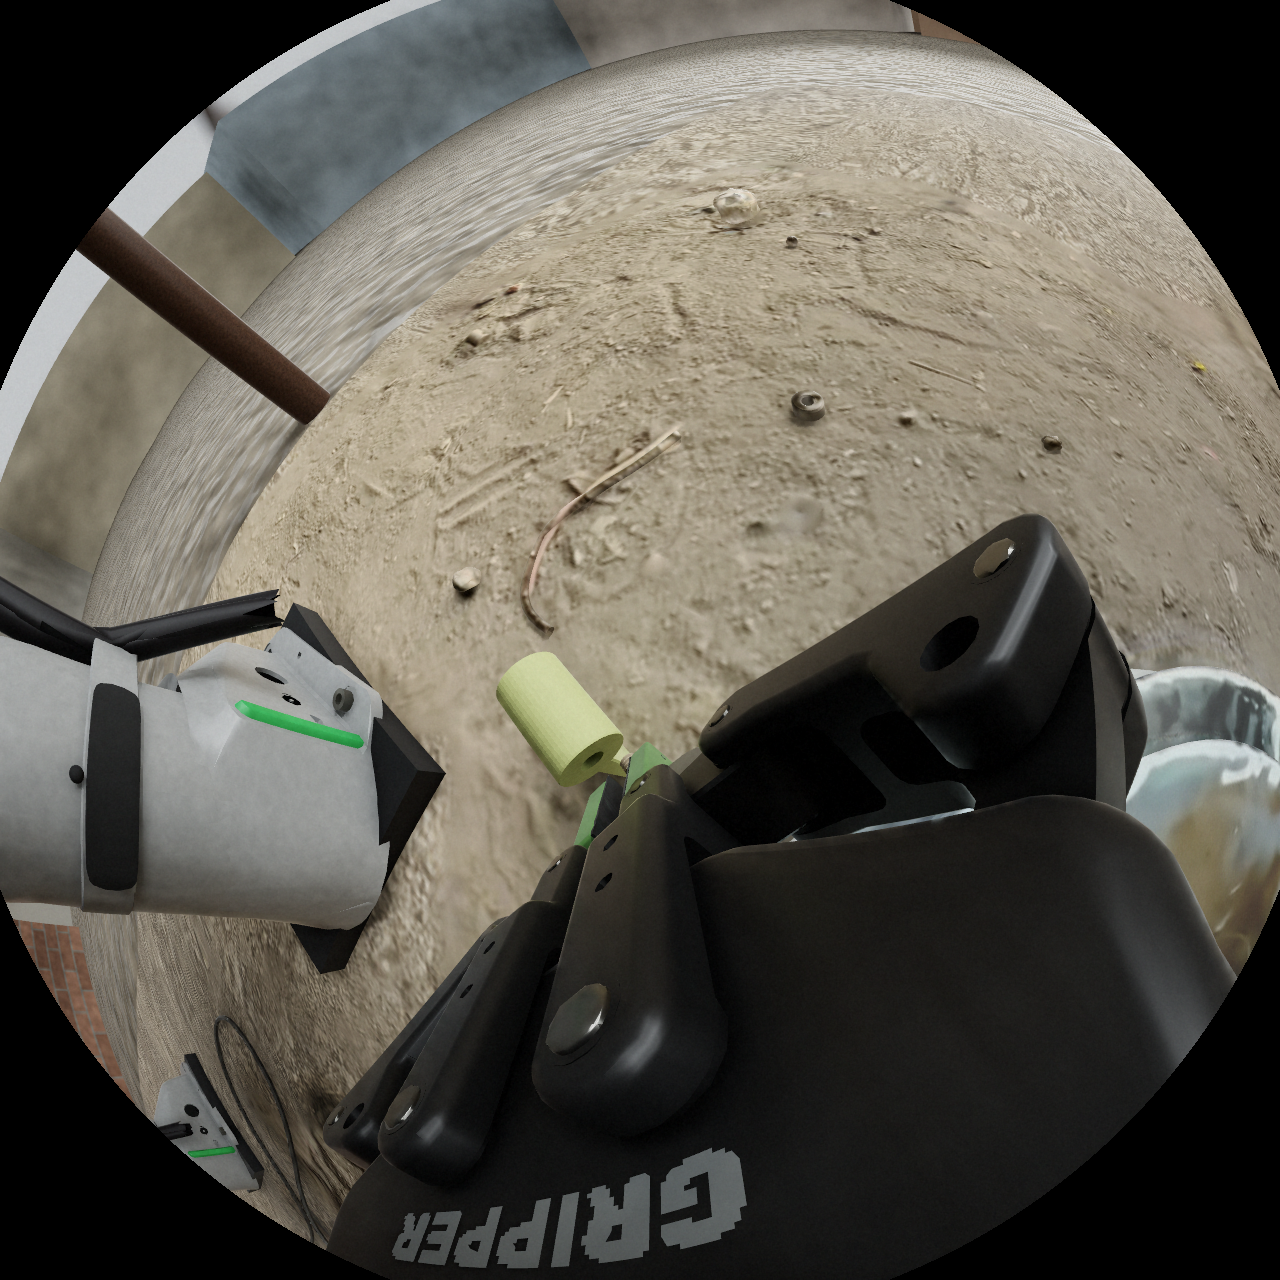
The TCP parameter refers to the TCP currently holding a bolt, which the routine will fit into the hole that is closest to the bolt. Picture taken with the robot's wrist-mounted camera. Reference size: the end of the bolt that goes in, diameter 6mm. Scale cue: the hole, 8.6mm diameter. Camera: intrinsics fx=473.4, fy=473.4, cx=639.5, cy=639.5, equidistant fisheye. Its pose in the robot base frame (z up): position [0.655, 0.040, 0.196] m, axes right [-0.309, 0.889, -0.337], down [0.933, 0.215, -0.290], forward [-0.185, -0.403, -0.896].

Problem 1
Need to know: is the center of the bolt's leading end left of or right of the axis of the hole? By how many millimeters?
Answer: right, 8.5 mm
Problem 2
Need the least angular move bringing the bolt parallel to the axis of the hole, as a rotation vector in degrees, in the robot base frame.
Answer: [-10, 6, 1]
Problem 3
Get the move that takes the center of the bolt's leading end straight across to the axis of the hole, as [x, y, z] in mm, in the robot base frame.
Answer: [7.9, -4.3, -0.7]
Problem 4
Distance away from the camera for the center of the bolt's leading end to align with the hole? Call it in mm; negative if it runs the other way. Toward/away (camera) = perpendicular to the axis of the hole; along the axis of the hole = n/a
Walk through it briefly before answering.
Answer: Leading end at (627, 758), hole at (592, 761)
Gap along the axis ≈ 7.4 mm
Pushed straight in, it lands at (612, 740)
Its miss has a component of 3.4 px towards the camera
Scale that way ≈ 1.12 px/mm
Offset = 3.4 / 1.12 = 3.0 mm
=> 3.0
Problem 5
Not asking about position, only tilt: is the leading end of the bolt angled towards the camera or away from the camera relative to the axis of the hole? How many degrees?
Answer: away, 11 degrees
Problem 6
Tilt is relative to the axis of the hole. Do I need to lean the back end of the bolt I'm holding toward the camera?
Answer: No.
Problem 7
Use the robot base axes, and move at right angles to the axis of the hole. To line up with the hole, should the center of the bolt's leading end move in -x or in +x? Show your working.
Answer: Move right ≈ -8.5 mm, along [-0.85, 0.46, -0.27]
Move away from the camera ≈ 3.1 mm, along [0.23, -0.13, -0.96]
x: -8.5 × -0.85 + 3.1 × 0.23 = 7.9 mm
=> +x
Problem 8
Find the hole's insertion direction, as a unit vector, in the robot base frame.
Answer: [-0.48, -0.88, 0.00]
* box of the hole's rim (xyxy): [580, 751, 603, 770]
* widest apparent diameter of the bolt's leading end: 21 px
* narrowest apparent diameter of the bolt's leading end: 10 px
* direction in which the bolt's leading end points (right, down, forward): [-0.54, -0.58, 0.61]
